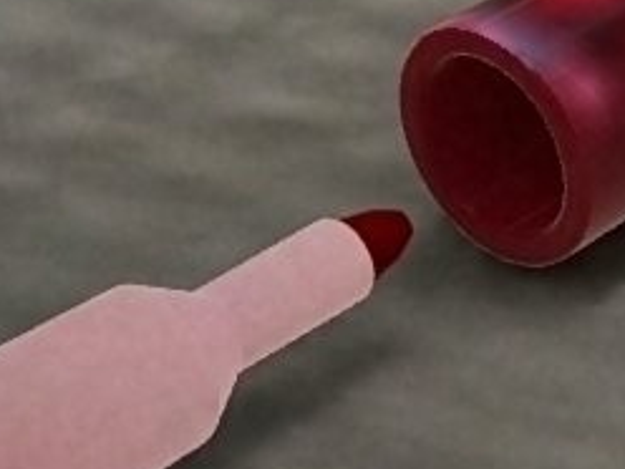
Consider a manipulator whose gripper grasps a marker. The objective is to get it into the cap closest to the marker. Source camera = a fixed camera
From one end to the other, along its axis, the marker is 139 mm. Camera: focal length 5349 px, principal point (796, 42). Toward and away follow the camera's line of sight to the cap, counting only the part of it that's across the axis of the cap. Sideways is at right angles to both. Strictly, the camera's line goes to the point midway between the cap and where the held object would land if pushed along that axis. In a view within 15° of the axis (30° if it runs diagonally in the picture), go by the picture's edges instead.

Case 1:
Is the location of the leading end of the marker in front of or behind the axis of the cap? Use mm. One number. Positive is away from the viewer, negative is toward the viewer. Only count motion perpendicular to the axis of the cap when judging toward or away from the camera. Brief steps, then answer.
Leading end at (401, 224), cap at (488, 149)
Gap along the axis ≈ 7.2 mm
Pushed straight in, it lands at (488, 172)
Its miss has a component of 12.3 px away from the viewer
Scale that way ≈ 10.04 px/mm
Offset = 12.3 / 10.04 = 1.2 mm
Answer: 1.2
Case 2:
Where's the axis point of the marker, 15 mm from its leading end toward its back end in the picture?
(210, 335)
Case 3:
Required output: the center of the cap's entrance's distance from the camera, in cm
31.4 cm
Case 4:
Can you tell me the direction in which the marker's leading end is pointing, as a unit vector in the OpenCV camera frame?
[0.67, -0.39, 0.63]
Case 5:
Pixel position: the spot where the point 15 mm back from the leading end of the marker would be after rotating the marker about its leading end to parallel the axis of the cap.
(212, 336)
